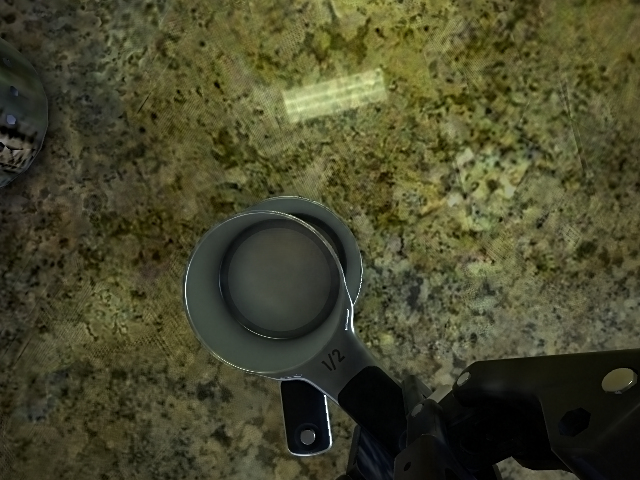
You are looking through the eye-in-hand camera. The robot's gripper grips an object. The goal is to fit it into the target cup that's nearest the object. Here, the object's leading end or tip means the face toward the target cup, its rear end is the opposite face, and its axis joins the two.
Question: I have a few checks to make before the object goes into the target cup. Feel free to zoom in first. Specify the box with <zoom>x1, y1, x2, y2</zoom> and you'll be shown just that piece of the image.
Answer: <zoom>120, 120, 380, 380</zoom>
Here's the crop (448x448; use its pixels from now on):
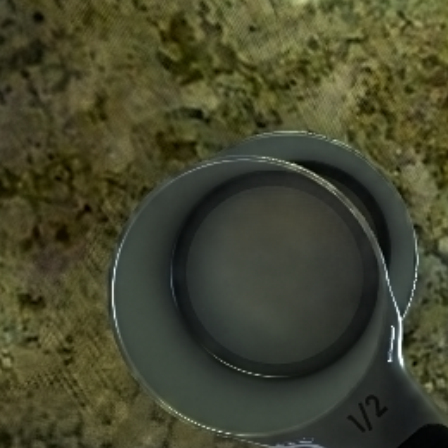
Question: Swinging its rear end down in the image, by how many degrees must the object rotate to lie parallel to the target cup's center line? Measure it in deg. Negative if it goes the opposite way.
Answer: -4.3
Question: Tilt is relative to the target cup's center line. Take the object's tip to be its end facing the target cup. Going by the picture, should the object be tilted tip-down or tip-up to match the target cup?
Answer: tip-down
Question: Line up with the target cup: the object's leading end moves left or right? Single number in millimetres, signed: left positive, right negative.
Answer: -3
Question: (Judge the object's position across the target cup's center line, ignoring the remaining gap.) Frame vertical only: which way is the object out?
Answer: Toward the bottom
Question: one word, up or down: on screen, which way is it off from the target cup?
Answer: down
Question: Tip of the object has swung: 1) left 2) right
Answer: 2
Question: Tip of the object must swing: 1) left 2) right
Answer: 1
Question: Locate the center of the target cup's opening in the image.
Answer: (288, 259)
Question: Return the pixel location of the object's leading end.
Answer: (274, 275)
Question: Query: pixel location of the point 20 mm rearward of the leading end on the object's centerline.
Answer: (258, 288)
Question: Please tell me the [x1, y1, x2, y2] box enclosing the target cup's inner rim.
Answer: [166, 134, 412, 384]
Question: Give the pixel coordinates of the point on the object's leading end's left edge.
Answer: (170, 273)
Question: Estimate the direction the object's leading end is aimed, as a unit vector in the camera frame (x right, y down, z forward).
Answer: [0.09, -0.06, 0.99]
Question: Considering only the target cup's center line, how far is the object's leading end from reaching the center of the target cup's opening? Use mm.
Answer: Can't tell exactly when looking along the axis: probably 9 to 30 mm. A side view would settle it.
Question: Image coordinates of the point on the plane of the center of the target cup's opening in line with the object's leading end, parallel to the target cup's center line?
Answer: (279, 270)
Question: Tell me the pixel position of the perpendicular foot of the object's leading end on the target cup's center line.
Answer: (283, 262)
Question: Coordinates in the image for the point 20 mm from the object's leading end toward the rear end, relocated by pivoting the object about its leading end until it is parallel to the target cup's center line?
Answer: (264, 282)
